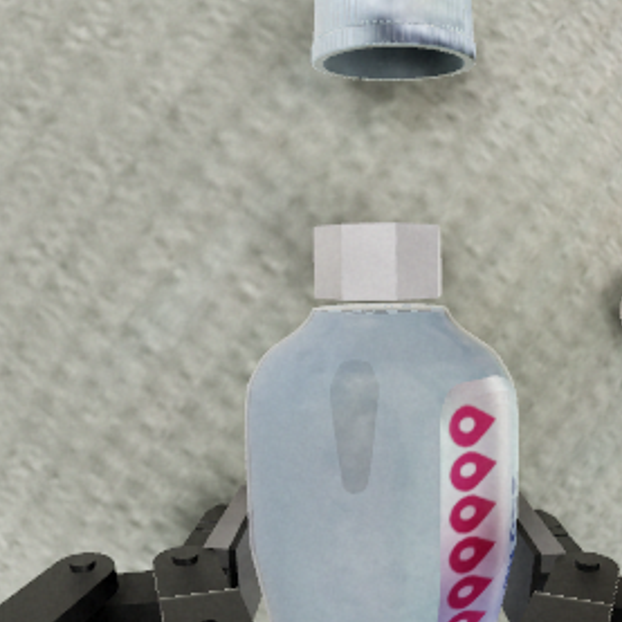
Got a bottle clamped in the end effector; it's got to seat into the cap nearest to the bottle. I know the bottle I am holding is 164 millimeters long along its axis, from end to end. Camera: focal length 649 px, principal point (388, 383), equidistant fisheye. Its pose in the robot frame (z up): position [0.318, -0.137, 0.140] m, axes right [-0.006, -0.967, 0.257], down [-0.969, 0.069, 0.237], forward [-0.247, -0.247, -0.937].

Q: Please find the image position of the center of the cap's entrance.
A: (393, 63)
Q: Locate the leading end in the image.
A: (378, 225)
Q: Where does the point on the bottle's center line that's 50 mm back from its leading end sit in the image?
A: (379, 472)
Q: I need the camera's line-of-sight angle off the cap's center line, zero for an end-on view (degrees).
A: 77°
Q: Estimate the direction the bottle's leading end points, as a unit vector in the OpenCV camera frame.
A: [0.00, -0.98, -0.20]
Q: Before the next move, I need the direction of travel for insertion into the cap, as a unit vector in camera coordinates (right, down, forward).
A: [0.00, -0.97, -0.26]
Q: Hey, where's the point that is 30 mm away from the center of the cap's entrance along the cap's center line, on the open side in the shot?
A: (394, 219)
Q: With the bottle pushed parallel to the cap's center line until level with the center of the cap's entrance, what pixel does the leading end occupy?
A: (378, 68)
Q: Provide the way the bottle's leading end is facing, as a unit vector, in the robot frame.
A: [1.00, -0.01, -0.04]
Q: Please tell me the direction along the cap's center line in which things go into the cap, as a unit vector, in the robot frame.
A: [1.00, 0.00, 0.01]
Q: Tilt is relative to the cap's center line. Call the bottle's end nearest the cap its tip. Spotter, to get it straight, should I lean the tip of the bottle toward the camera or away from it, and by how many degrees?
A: Toward the camera, 3°
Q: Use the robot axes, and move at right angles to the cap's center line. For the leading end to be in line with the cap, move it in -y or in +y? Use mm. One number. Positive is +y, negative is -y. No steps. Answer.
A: -1.8
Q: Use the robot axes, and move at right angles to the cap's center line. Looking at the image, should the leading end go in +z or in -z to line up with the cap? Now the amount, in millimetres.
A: +z, 4.6 mm
